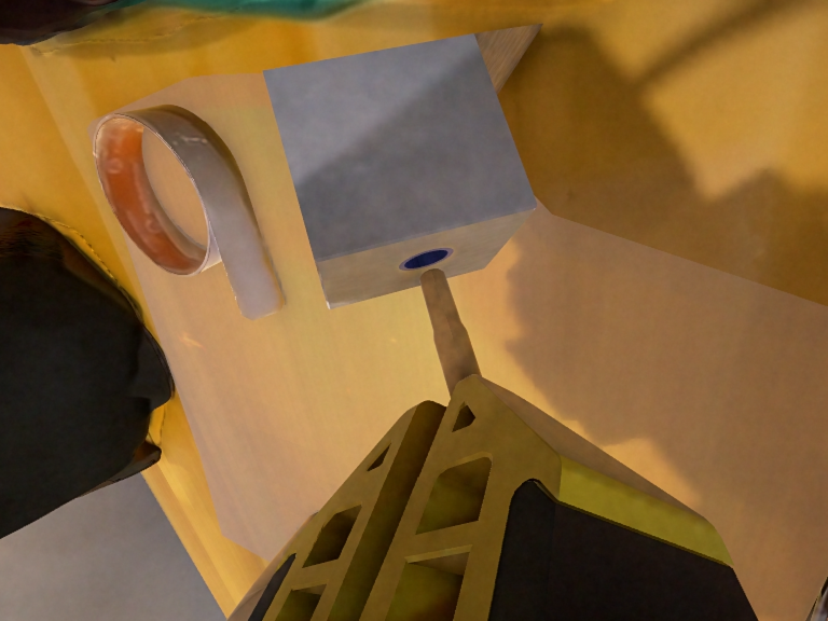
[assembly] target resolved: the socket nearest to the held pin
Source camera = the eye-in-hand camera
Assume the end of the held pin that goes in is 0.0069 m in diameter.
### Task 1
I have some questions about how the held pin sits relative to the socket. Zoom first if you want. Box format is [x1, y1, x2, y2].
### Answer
[350, 220, 530, 400]
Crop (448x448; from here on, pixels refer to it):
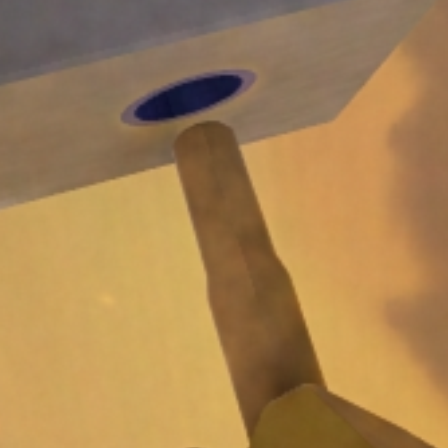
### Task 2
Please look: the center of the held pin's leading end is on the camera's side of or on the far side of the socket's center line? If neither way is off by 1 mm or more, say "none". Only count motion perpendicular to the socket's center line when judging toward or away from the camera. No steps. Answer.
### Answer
none
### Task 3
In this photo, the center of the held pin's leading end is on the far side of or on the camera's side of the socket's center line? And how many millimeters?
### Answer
0.0 mm
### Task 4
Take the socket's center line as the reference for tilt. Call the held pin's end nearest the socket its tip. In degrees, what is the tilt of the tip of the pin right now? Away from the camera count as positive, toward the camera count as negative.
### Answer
+13°
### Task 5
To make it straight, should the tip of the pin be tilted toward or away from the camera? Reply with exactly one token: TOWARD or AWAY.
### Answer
TOWARD
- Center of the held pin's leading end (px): (200, 134)
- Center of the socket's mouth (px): (188, 98)
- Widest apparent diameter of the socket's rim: 114 px
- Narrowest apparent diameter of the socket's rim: 31 px
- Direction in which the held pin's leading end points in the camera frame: [-0.25, -0.88, 0.39]
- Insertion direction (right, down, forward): [-0.29, -0.94, 0.18]
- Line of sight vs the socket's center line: 75°
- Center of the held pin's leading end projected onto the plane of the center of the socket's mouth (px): (189, 98)
